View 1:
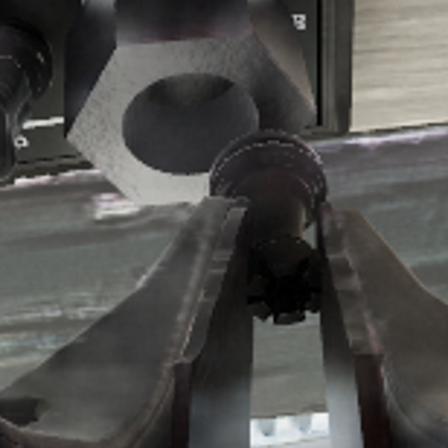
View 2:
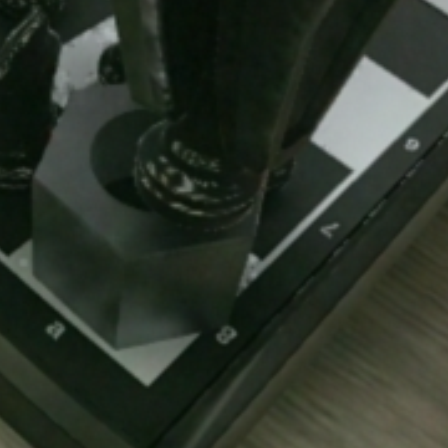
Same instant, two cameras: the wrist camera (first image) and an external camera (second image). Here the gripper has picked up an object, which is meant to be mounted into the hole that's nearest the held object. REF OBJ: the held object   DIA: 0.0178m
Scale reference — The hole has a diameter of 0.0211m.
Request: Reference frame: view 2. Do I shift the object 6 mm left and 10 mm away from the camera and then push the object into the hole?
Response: Not yet. Swing the object's tail end 5 deg left and 10 deg towards the camera, pivoting on its leading end. Then make that move, and push it straight in.
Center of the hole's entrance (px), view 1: (190, 126)
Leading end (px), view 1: (265, 176)
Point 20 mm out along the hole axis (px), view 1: (201, 224)
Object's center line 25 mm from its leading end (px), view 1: (285, 284)
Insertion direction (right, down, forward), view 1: [-0.17, -0.72, 0.68]
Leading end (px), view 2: (193, 187)
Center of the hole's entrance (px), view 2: (158, 158)
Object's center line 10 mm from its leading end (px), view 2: (212, 132)
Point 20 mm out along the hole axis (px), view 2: (176, 60)
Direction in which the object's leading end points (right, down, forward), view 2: [-0.40, 0.75, 0.53]
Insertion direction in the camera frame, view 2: [-0.34, 0.66, 0.68]
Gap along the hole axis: 7 mm
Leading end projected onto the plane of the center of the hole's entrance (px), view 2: (186, 218)
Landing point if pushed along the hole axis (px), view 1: (260, 145)
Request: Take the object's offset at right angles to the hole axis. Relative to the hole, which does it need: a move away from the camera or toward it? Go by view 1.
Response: toward
